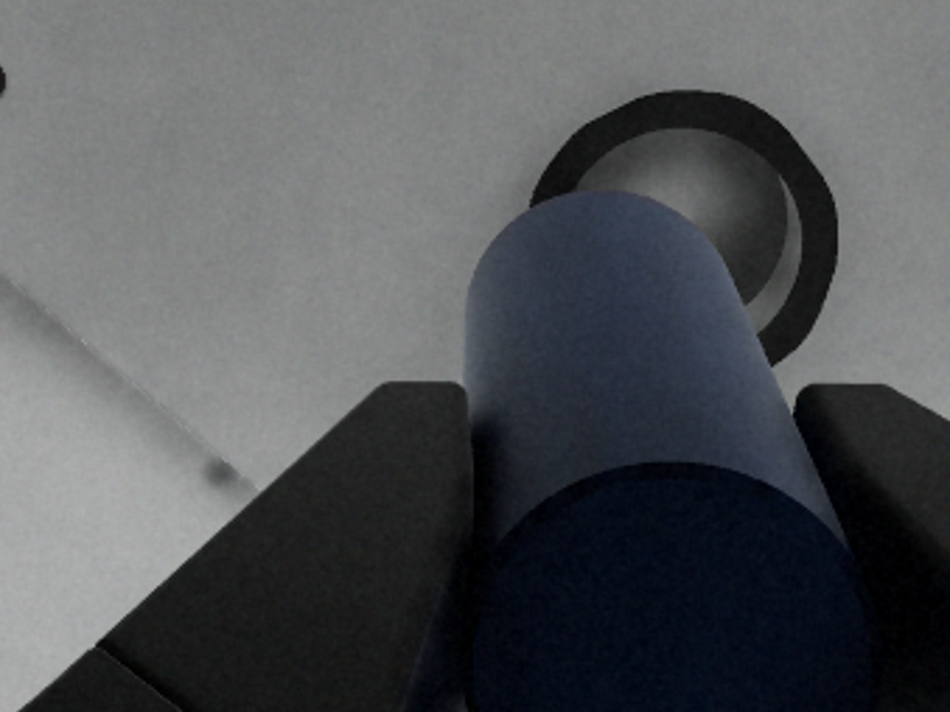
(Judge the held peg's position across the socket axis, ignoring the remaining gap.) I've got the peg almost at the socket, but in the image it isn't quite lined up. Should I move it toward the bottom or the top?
bottom
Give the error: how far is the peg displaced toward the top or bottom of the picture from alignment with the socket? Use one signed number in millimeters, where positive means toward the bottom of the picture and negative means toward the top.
-2 mm
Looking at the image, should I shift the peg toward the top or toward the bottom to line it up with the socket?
Shift it toward the bottom of the image.
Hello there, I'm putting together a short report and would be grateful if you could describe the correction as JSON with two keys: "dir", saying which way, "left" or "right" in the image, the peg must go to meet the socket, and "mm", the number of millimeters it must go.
{"dir": "right", "mm": 7}
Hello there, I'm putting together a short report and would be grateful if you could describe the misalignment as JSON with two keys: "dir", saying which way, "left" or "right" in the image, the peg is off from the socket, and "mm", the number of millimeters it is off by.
{"dir": "left", "mm": 7}
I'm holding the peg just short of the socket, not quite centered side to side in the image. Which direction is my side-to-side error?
Leftward.
